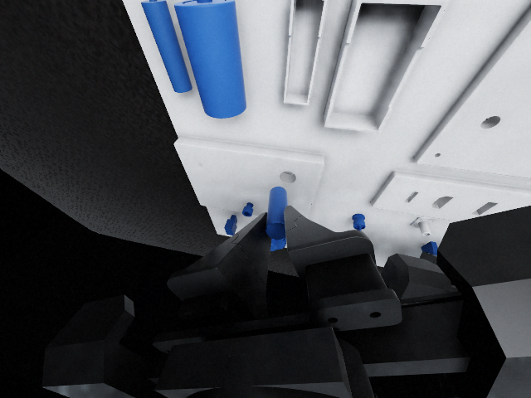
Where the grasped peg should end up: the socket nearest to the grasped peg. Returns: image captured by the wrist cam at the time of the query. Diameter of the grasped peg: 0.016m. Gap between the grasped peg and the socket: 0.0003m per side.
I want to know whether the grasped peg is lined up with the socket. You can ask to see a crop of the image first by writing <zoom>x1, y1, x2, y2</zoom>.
<zoom>200, 120, 360, 280</zoom>
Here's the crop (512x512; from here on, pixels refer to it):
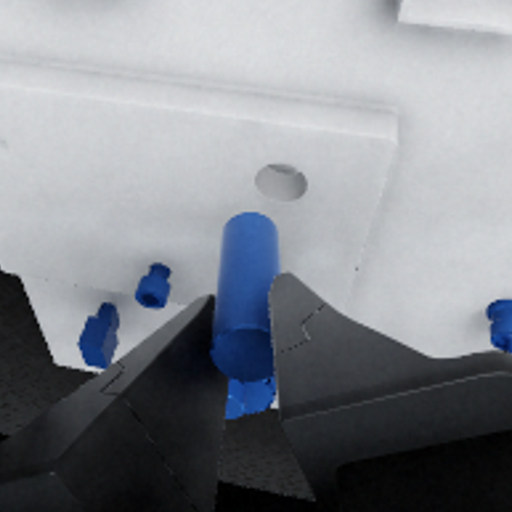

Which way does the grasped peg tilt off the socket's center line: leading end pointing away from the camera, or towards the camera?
Away

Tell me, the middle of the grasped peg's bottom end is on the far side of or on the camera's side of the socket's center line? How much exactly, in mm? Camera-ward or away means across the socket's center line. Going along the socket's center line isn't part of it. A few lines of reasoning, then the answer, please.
Leading end at (250, 236), socket at (280, 183)
Gap along the axis ≈ 31.2 mm
Pushed straight in, it lands at (267, 160)
Its miss has a component of 19.9 px towards the camera
Scale that way ≈ 2.32 px/mm
Offset = 19.9 / 2.32 = 8.6 mm
Answer: 8.6 mm to the camera's side

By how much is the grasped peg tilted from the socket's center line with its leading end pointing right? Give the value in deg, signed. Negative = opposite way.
-6

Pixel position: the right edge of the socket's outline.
(306, 189)

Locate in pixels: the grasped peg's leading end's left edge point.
(221, 232)

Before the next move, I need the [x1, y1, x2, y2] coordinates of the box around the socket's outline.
[254, 164, 307, 202]

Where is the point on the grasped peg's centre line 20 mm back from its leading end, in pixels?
(249, 276)

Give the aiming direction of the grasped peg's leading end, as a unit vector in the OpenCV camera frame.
[0.06, -0.53, 0.85]
